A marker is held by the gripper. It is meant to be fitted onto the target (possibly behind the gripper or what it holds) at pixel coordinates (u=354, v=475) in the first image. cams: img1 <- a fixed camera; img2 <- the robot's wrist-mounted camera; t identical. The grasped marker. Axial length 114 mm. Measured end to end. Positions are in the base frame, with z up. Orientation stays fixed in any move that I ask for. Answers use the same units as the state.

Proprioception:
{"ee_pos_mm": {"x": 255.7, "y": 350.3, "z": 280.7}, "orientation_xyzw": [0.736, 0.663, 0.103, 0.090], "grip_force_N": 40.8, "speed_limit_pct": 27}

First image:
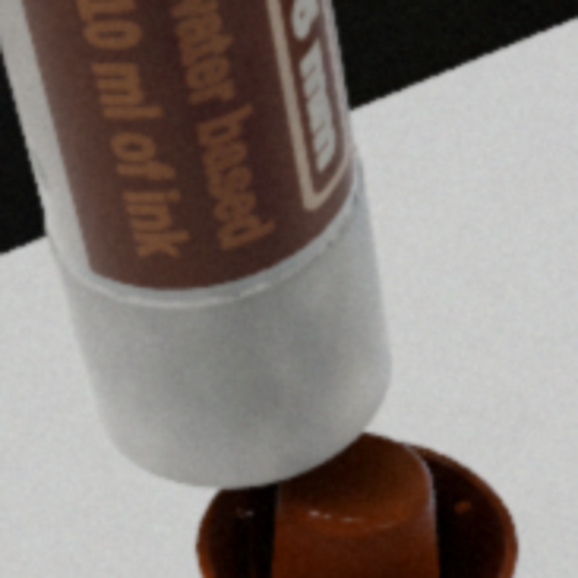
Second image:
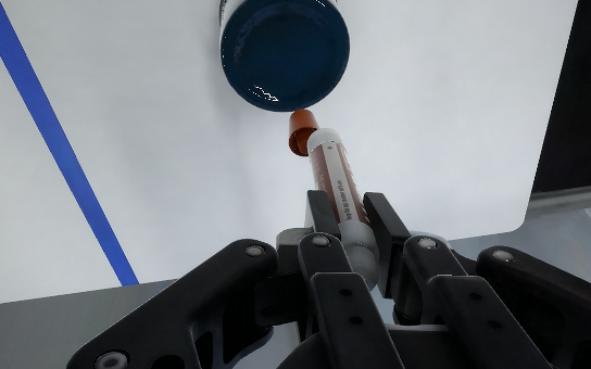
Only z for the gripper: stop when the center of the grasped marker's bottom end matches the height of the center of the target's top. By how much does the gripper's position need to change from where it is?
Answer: {"x": 0.0, "y": 0.0, "z": -2.4}

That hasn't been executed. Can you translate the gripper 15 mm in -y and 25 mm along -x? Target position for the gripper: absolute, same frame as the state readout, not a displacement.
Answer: {"x": 230.7, "y": 335.3, "z": 280.7}
